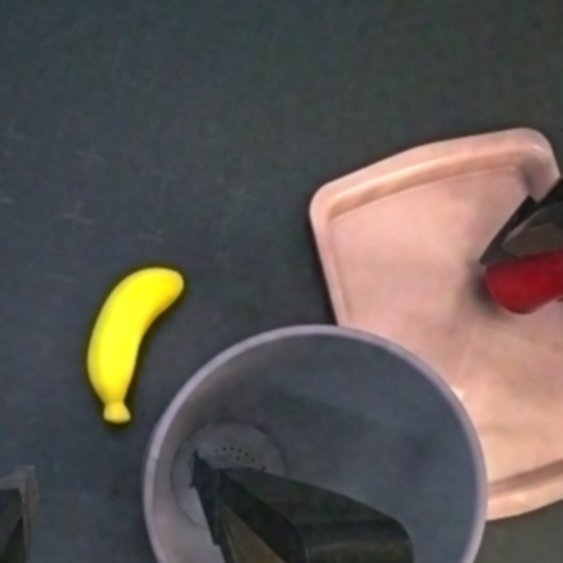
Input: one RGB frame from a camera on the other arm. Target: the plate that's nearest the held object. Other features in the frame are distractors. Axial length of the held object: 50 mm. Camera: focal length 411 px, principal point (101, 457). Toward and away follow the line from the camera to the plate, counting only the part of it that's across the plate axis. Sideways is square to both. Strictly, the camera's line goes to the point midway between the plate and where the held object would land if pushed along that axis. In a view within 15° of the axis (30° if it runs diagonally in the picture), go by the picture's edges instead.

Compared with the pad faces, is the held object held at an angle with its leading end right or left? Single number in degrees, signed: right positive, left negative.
0.7
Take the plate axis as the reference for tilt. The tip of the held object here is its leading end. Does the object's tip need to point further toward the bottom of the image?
No
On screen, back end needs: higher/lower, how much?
Lower, 4.5°
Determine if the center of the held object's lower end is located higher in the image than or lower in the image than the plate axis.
Higher
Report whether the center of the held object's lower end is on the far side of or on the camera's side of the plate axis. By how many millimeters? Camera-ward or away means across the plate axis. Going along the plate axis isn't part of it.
Far side, 25.8 mm
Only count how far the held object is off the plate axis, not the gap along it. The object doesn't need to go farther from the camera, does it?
No, it doesn't.
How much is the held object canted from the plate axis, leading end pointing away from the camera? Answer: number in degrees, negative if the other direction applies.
-4.8
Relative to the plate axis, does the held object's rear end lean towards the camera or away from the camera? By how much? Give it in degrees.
Away, 4.8°
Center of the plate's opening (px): (475, 327)
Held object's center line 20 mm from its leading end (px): (555, 259)
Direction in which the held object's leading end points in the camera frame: [-0.04, 0.10, 0.99]
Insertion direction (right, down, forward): [0.01, -0.01, 1.00]
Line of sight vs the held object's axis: 52.1°
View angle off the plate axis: 43.3°
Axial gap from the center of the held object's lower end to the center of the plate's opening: 6.2 mm
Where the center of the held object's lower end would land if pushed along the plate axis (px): (505, 283)
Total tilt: 6.6°
